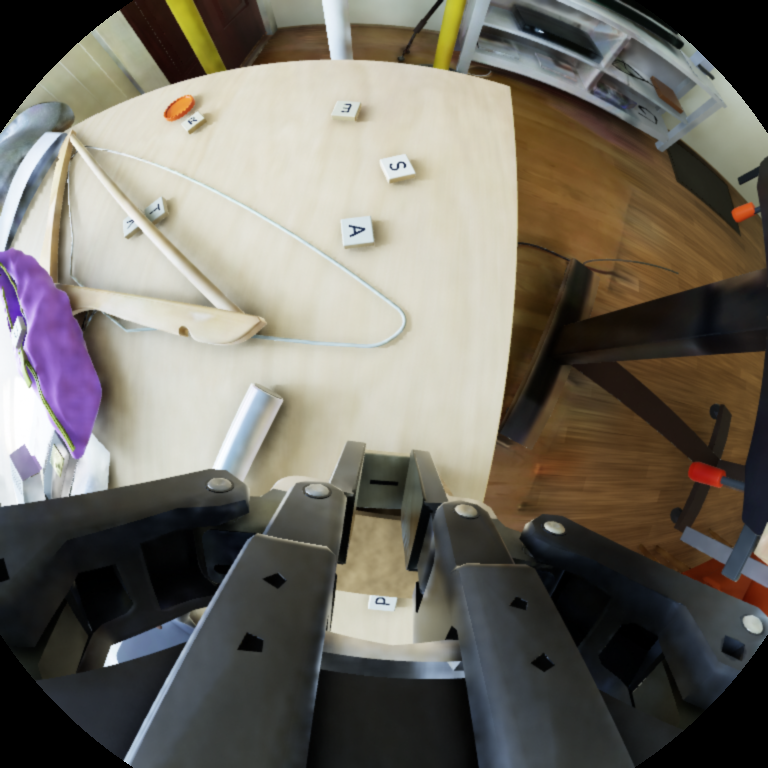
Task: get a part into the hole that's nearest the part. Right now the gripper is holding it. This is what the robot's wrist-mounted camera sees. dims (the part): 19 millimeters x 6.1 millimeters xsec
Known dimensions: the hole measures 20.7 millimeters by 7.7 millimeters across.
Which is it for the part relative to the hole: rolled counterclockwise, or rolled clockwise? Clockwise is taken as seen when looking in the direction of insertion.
counterclockwise
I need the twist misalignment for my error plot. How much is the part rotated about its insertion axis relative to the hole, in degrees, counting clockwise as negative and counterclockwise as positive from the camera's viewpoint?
12.9°
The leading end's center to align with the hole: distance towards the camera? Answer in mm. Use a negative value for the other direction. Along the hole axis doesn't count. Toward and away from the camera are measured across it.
-2.8
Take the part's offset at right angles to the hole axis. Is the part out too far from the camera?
No
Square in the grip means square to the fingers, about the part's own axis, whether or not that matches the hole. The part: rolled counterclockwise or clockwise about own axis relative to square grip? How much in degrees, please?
counterclockwise, 14.2°
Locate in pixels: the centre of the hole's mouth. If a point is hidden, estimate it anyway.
(383, 509)
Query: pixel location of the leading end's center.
(377, 505)
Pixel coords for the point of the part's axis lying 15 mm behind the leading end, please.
(384, 464)
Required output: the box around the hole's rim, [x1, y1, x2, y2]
[354, 501, 413, 517]
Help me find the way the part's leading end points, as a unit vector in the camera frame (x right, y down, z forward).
[-0.16, 0.99, 0.00]
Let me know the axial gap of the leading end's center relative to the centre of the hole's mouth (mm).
2.5 mm
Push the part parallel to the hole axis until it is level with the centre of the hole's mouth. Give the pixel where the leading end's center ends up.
(376, 511)
